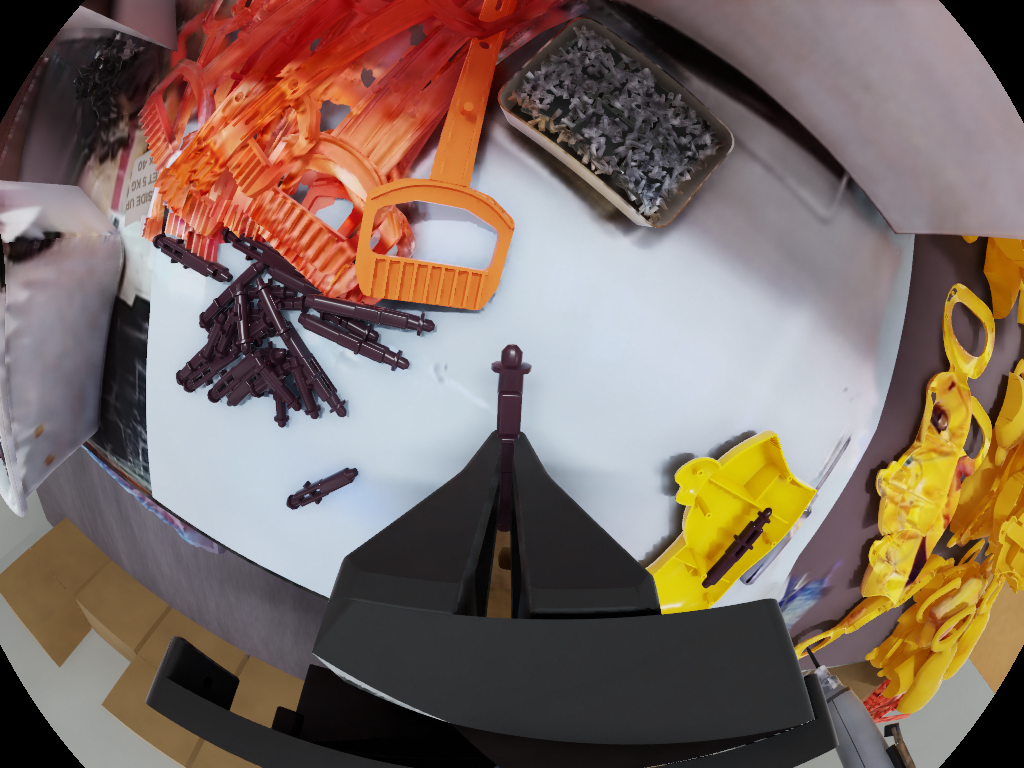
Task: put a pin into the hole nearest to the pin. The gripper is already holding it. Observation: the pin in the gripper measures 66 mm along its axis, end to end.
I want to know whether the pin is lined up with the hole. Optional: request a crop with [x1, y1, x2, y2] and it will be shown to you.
[390, 430, 560, 600]
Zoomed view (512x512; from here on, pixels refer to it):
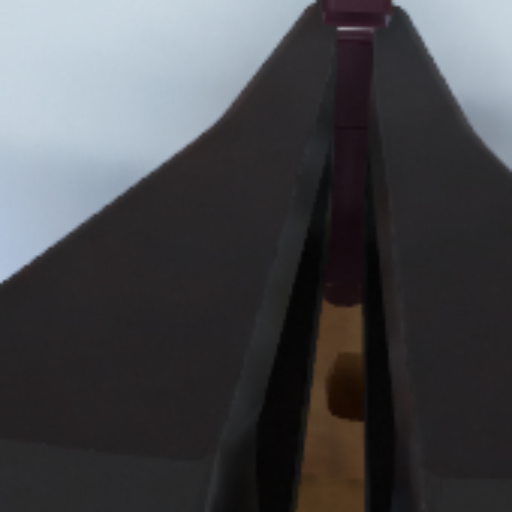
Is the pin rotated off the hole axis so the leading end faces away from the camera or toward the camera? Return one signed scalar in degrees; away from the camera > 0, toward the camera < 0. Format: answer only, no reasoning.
+1
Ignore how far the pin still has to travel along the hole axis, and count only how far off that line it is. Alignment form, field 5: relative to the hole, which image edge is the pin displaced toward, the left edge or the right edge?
Left edge
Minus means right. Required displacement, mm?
-5 mm
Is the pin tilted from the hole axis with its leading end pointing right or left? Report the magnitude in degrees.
6° right
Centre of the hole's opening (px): x=366, y=387
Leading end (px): x=344, y=294
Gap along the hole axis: 15 mm
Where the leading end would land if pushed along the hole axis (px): x=329, y=383
